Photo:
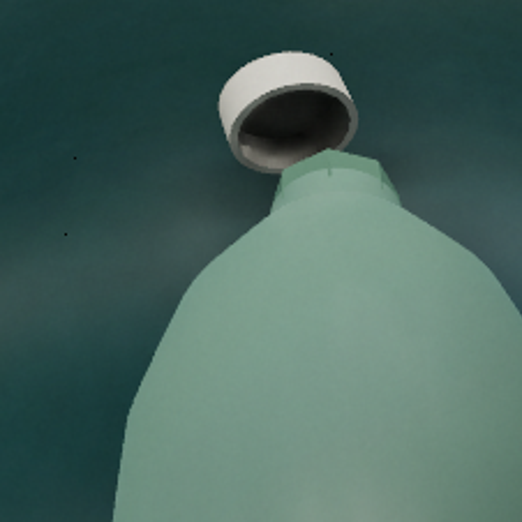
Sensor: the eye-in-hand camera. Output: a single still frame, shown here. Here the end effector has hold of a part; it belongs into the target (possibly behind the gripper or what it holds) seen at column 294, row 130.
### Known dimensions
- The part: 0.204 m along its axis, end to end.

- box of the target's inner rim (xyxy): [238, 89, 349, 168]

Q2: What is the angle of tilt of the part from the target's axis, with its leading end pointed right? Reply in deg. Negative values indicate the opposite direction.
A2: +9.2

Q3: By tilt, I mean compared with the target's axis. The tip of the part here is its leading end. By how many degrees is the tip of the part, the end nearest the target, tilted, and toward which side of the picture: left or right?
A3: 9.2° to the right
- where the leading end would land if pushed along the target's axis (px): [296, 108]
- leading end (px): [334, 200]
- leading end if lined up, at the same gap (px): [331, 222]
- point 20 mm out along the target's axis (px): [316, 185]
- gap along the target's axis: 32 mm

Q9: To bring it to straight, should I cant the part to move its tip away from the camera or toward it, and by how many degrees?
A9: Tip toward the camera, 19.1°

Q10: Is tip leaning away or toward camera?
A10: away

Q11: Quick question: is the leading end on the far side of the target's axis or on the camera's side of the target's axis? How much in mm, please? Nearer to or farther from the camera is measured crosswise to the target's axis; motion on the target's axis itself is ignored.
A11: camera's side, 7 mm
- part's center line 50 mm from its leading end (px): [345, 381]
